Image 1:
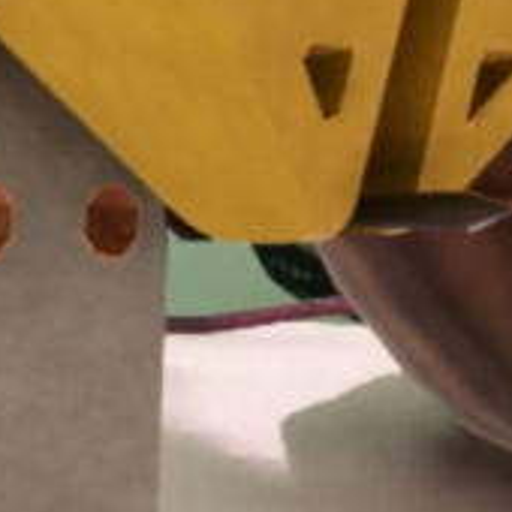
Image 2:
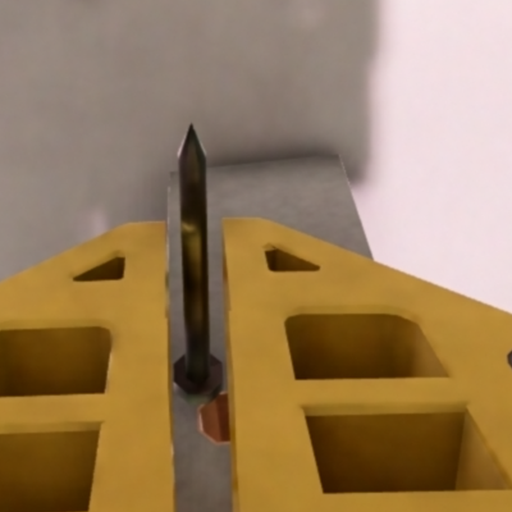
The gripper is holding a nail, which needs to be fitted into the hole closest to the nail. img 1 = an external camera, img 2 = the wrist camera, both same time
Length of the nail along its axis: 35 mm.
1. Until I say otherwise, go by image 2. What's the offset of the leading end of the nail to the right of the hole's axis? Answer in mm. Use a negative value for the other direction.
-2.7
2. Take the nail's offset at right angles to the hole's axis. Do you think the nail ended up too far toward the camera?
Yes
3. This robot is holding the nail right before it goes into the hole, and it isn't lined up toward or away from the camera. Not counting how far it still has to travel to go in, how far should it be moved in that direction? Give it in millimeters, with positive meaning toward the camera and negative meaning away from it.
-1.5 mm
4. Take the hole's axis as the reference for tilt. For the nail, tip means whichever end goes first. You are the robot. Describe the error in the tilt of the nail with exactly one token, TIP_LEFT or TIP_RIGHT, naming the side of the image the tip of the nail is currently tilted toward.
TIP_LEFT
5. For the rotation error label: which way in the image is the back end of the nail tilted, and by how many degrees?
Right, 4.9°
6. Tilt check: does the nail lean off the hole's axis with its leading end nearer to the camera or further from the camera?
Further
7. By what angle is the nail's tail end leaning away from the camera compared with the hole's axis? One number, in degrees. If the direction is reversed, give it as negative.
-4.9
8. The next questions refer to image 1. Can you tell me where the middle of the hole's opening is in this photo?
(112, 222)
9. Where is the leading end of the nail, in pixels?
(189, 210)
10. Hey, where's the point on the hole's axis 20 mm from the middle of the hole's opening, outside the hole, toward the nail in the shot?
(276, 243)
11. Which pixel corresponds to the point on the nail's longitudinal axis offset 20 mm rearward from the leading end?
(354, 210)
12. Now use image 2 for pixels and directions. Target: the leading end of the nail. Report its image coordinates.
(198, 381)
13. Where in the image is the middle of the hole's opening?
(227, 416)
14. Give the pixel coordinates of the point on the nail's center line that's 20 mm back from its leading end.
(194, 242)
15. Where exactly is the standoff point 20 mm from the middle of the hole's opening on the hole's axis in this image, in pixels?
(208, 275)
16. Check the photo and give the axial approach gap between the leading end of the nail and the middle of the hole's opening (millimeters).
7.3 mm
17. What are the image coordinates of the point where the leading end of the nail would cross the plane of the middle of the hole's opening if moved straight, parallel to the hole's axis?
(205, 431)
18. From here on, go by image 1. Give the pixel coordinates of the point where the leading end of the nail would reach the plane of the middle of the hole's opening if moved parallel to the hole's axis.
(134, 203)
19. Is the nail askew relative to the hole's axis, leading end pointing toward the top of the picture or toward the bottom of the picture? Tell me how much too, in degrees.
Down, 4.0 degrees
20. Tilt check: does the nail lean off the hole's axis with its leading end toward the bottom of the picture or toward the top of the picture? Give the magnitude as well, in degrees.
Down, 4.0 degrees
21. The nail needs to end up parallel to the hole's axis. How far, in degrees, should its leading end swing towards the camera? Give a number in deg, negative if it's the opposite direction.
5.6
